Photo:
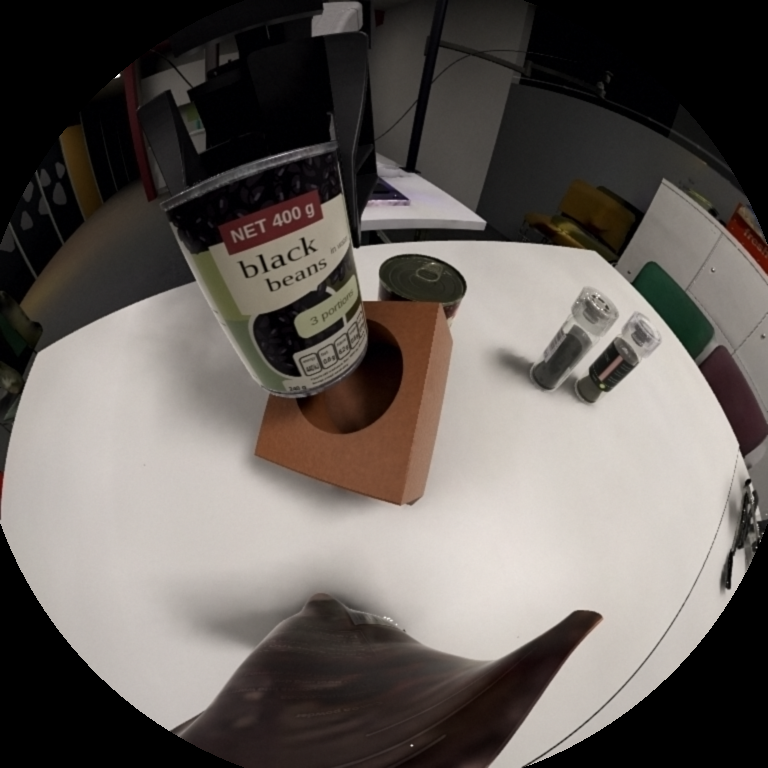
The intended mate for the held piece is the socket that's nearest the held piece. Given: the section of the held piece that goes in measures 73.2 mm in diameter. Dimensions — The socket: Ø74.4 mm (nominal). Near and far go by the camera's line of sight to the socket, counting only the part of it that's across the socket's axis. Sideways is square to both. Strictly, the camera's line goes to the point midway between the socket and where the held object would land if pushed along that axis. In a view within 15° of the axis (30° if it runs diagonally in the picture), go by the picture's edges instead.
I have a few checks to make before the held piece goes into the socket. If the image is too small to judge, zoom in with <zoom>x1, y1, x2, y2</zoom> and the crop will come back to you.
<zoom>50, 20, 520, 490</zoom>
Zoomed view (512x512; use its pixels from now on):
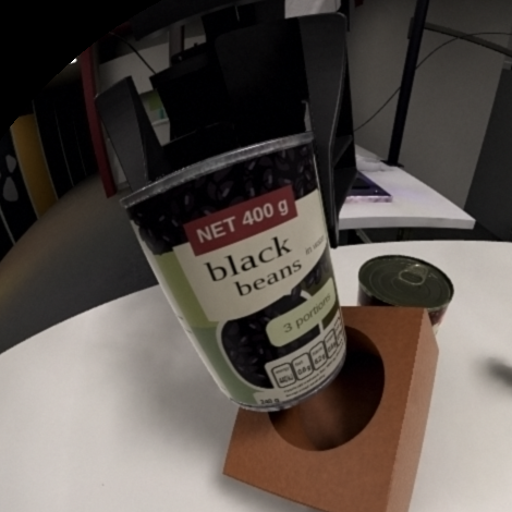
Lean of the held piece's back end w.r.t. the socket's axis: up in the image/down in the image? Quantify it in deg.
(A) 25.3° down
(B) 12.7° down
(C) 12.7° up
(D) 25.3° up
D
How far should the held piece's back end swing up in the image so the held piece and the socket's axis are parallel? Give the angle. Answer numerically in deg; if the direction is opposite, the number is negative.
-25.3
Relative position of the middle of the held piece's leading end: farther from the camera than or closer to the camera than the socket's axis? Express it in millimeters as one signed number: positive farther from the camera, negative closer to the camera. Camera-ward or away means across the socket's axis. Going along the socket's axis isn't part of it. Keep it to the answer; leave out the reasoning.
19
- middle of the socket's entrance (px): [320, 384]
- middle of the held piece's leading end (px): [281, 358]
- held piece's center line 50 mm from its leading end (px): [251, 278]
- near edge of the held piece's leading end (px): [326, 387]
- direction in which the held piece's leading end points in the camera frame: [0.10, 0.62, 0.78]
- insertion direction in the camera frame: [0.34, 0.28, 0.90]
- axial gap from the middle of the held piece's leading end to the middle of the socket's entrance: 17 mm
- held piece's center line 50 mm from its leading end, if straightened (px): [217, 314]
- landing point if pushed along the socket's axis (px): [297, 369]
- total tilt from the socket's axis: 25.4°
